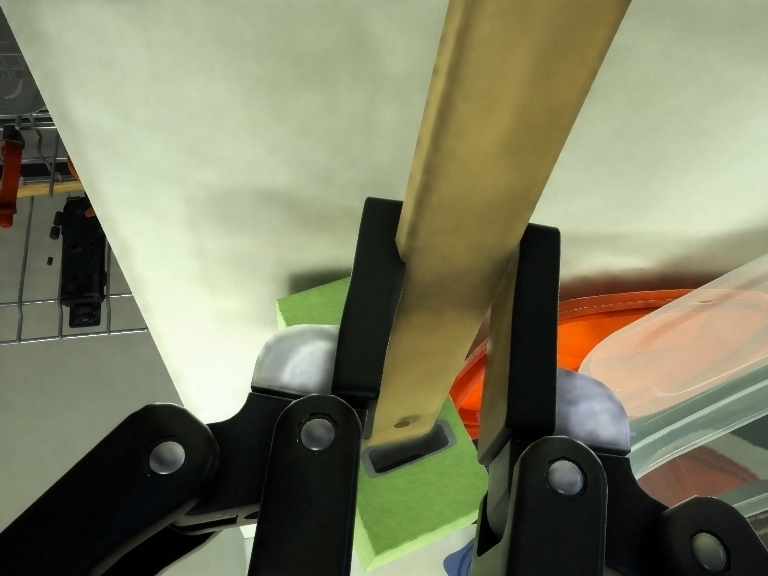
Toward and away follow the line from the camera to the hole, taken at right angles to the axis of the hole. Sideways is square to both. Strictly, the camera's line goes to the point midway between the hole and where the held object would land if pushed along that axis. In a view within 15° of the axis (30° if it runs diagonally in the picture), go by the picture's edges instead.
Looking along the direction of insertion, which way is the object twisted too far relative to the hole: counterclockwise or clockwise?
clockwise

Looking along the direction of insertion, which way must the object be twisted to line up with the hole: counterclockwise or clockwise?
counterclockwise

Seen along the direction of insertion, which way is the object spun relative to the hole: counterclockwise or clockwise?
It's spun clockwise.

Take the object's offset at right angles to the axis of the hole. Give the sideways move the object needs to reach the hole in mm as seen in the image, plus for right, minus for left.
+7.2 mm

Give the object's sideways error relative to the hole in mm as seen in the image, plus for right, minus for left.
-7.2 mm
